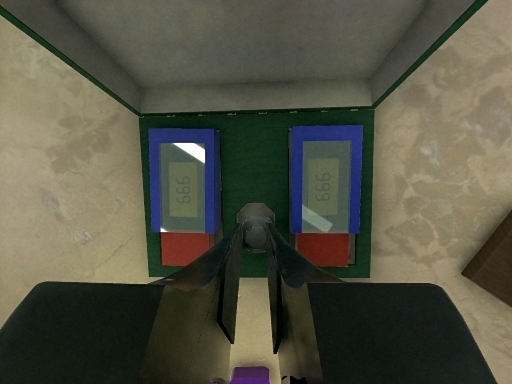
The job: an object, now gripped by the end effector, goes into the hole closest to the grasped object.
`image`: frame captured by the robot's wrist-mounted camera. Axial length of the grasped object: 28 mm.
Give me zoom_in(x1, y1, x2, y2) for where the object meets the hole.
zoom_in(210, 180, 320, 290)
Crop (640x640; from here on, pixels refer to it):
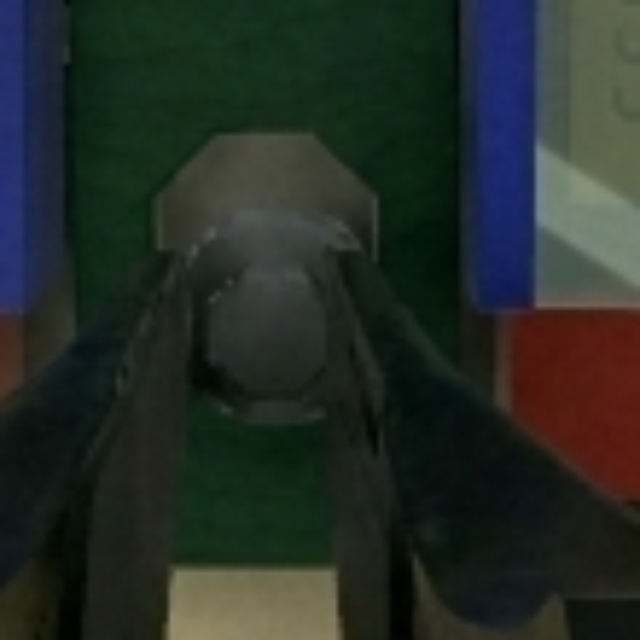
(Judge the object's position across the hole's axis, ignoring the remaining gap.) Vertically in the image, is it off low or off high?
Low
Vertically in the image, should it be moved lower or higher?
Higher
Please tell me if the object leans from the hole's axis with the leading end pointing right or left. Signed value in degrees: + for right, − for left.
-0.8
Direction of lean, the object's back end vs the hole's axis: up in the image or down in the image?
up
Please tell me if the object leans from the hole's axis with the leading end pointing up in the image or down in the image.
down
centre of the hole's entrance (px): (264, 244)
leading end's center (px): (279, 304)
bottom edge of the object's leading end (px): (278, 407)
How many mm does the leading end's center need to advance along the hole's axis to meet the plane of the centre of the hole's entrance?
Can't tell exactly when looking along the axis: probably 0 to 9 mm. A look from the side would settle it.
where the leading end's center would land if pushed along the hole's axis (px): (279, 298)
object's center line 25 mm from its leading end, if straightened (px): (269, 366)
